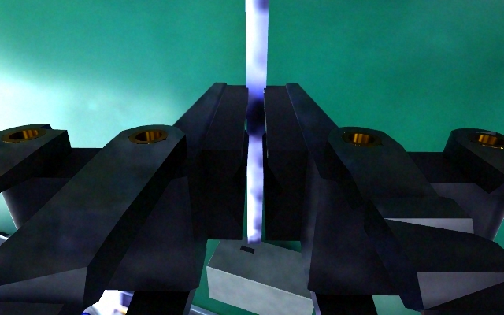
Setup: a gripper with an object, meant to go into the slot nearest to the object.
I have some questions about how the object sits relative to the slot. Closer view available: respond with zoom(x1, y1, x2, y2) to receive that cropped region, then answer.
zoom(200, 190, 300, 290)
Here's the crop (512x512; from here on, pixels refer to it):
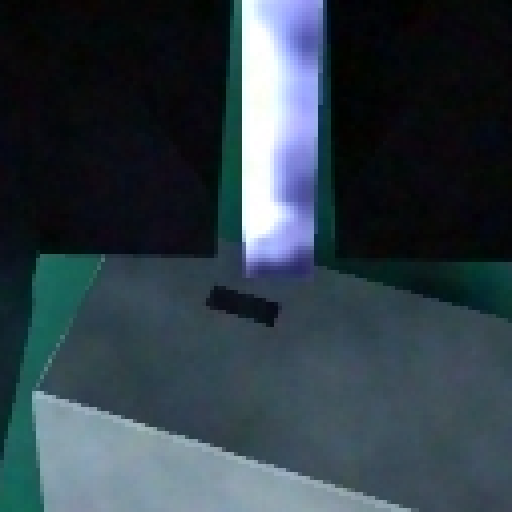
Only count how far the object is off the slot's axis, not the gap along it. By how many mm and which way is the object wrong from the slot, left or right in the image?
3 mm right
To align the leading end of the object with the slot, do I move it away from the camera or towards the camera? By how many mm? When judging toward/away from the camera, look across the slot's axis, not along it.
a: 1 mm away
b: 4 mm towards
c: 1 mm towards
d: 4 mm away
d
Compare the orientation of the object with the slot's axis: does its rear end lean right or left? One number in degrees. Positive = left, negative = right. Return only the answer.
1.4
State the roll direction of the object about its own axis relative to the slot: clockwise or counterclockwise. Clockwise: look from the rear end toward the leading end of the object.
Counterclockwise
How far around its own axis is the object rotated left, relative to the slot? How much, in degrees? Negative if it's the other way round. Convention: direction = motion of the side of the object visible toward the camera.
-16.1
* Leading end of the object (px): (279, 269)
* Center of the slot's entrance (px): (243, 305)
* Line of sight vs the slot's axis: 36.6°
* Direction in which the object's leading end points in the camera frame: [0.00, 0.80, 0.59]
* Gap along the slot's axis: 11 mm
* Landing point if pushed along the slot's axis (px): (276, 338)
